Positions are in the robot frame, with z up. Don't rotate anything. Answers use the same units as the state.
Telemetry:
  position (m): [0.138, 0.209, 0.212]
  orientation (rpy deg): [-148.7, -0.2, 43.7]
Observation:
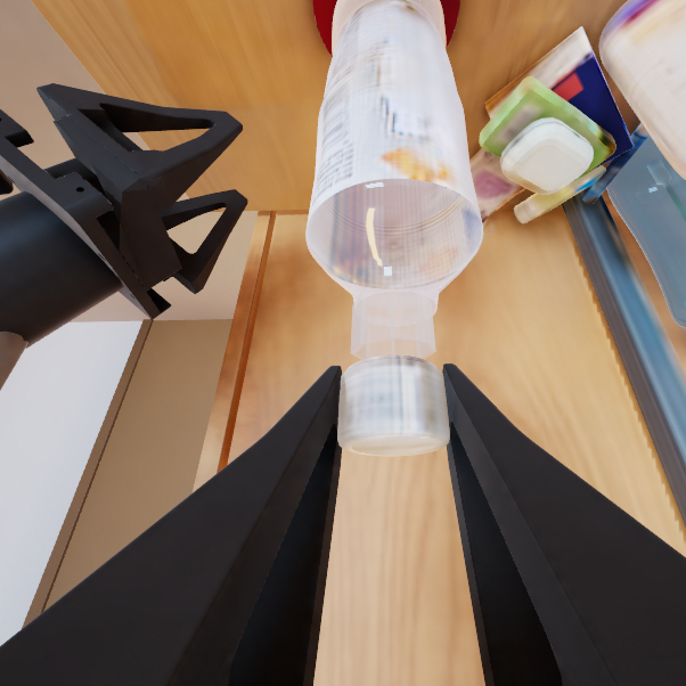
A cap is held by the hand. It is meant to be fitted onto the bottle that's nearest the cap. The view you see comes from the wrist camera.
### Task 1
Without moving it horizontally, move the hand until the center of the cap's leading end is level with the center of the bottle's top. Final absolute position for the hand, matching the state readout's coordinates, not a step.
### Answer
[0.138, 0.209, 0.207]
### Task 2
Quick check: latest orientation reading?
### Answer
[-148.7, -0.2, 43.7]
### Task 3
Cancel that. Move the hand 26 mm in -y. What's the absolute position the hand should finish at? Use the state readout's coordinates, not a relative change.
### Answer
[0.138, 0.183, 0.212]
